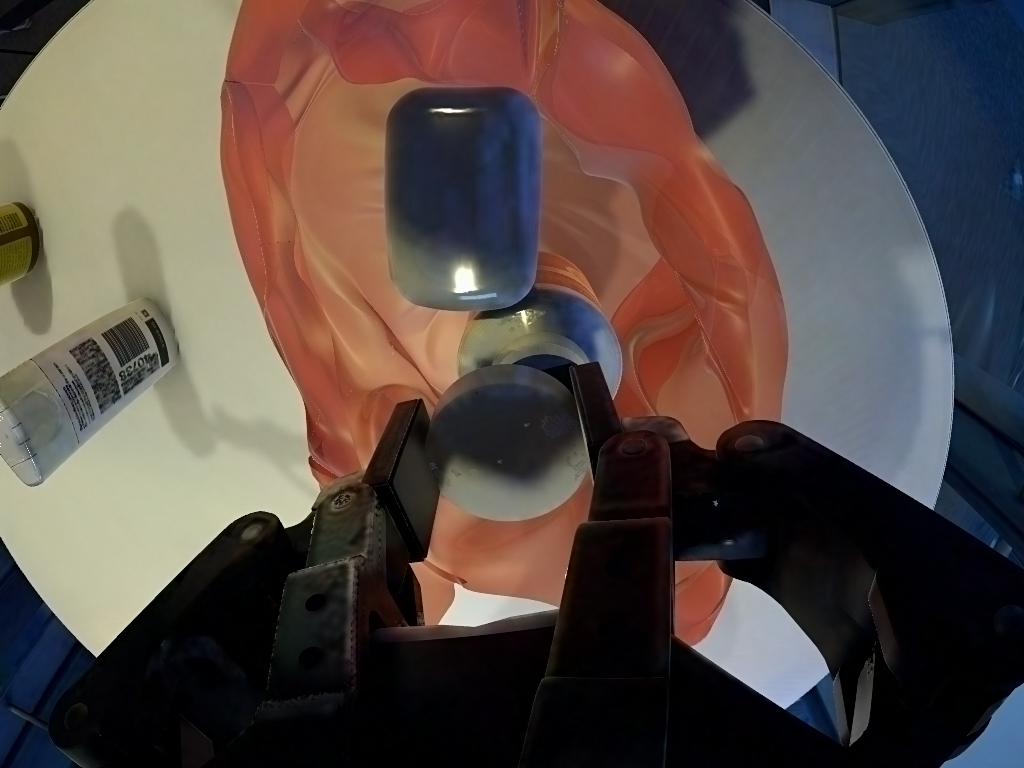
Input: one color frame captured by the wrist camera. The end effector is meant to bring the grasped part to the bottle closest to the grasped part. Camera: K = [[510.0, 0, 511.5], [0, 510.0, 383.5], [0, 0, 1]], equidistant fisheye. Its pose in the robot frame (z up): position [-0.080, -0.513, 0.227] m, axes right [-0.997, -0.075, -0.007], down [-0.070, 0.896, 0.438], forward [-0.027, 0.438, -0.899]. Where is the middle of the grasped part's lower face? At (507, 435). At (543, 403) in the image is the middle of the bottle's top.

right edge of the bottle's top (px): (596, 401)
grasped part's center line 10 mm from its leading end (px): (507, 457)
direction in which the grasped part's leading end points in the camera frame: [0.00, -0.43, 0.90]
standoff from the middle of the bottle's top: 20.7 mm
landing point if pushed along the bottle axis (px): (508, 397)
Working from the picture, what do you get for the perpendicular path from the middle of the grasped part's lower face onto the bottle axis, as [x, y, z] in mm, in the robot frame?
[-10.2, 1.1, 0.0]
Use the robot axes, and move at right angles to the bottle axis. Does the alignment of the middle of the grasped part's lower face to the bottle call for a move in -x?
yes
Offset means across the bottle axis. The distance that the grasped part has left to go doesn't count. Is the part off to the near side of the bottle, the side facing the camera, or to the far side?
near
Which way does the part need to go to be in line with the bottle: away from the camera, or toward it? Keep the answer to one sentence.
It needs to go away from the camera.
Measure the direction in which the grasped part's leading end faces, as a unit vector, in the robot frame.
[0.00, 0.01, -1.00]
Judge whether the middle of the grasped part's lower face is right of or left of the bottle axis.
left
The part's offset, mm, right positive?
-10.0 mm
